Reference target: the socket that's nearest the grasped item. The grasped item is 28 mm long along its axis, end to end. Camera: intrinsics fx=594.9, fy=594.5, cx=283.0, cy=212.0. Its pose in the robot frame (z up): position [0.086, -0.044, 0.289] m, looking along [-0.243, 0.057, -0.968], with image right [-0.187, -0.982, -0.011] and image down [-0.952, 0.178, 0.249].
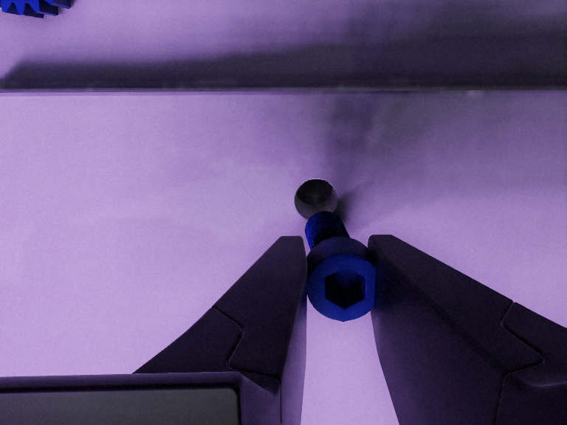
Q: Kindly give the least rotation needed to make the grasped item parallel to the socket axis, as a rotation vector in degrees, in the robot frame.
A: [-1, 5, 0]

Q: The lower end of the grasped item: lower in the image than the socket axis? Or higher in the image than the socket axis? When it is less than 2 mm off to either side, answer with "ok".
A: lower

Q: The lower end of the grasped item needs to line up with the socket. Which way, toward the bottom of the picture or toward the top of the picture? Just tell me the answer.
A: up

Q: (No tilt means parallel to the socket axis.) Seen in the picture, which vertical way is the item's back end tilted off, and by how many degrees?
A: Down, 5.1°

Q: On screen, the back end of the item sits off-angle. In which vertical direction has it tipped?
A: Down

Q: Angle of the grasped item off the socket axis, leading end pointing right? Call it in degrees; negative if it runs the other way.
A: -1.7

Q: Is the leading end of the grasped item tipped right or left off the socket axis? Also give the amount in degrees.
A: left, 1.7 degrees

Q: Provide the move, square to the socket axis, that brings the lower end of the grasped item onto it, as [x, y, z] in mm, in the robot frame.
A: [6.1, 0.6, 0.0]

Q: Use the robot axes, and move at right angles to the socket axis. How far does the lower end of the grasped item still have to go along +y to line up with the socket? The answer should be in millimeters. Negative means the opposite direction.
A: 1

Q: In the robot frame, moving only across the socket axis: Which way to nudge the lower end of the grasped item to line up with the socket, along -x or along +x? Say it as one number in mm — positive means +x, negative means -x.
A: 6

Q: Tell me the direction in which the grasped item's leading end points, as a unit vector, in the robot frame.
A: [0.09, 0.01, -1.00]
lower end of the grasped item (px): (324, 228)
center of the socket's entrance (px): (316, 200)
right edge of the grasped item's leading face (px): (343, 228)
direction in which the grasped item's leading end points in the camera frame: [-0.02, -0.33, 0.94]
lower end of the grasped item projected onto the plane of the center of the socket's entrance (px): (323, 226)
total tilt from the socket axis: 5.4 degrees
